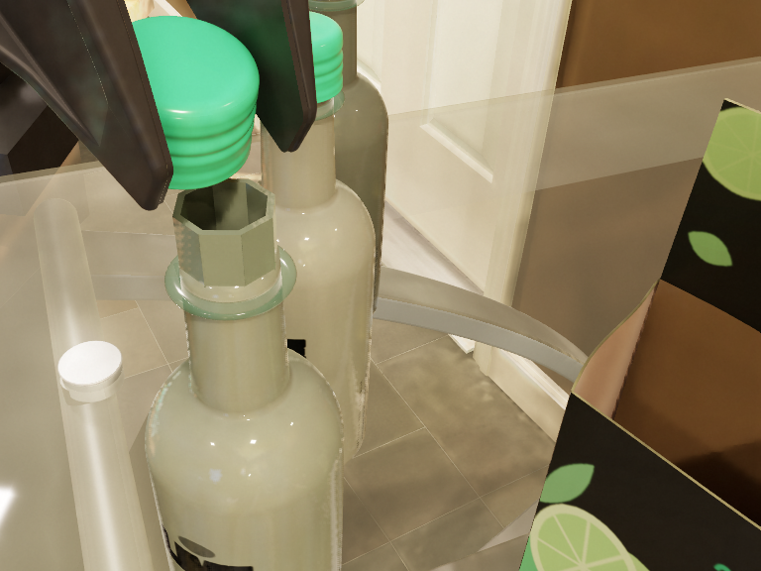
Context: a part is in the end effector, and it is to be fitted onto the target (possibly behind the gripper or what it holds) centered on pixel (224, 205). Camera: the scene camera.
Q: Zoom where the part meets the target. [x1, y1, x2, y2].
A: [0, 0, 370, 370]
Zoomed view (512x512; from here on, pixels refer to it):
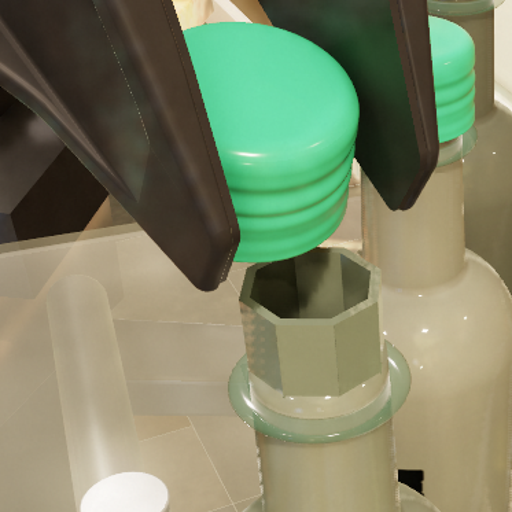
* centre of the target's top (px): (311, 284)
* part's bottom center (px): (244, 188)
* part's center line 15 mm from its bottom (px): (250, 93)
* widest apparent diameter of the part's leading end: 212 px
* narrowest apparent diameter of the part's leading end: 144 px
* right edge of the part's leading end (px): (347, 191)
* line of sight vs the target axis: 55°
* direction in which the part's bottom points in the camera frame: [-0.23, 0.59, 0.77]
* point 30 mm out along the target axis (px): (292, 82)
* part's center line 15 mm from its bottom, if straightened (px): (230, 75)
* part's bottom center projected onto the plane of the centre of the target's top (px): (260, 307)
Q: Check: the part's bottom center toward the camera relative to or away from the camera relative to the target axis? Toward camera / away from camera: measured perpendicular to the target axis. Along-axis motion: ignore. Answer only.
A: toward
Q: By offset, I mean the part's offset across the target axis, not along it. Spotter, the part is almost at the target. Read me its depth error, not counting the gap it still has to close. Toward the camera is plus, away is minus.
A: +4.4 mm
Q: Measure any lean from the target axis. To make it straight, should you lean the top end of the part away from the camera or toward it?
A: away
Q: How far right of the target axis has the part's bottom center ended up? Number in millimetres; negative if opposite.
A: -7.2
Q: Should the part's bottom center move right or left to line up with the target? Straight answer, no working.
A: right
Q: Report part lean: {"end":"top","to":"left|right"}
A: {"end":"top","to":"right"}
